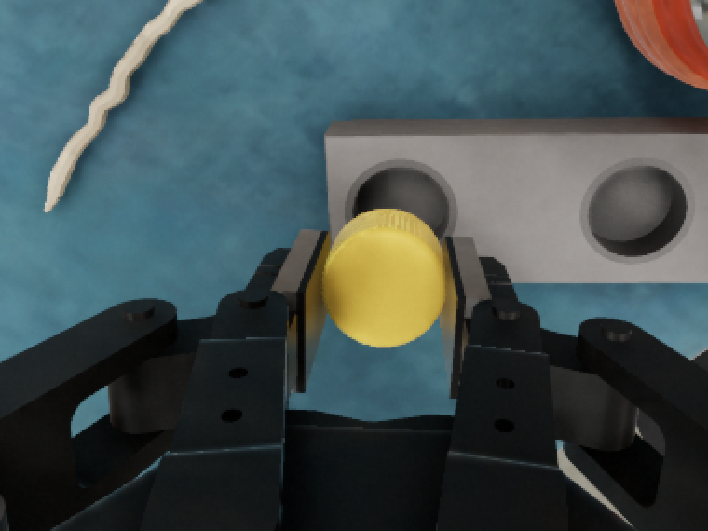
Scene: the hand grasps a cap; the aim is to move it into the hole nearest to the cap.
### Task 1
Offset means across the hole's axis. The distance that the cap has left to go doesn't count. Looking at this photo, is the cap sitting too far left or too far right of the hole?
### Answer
It's sitting too far left.
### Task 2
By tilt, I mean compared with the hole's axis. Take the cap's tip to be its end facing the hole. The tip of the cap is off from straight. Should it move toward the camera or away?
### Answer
toward
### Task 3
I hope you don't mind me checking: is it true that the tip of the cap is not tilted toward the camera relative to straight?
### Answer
Yes
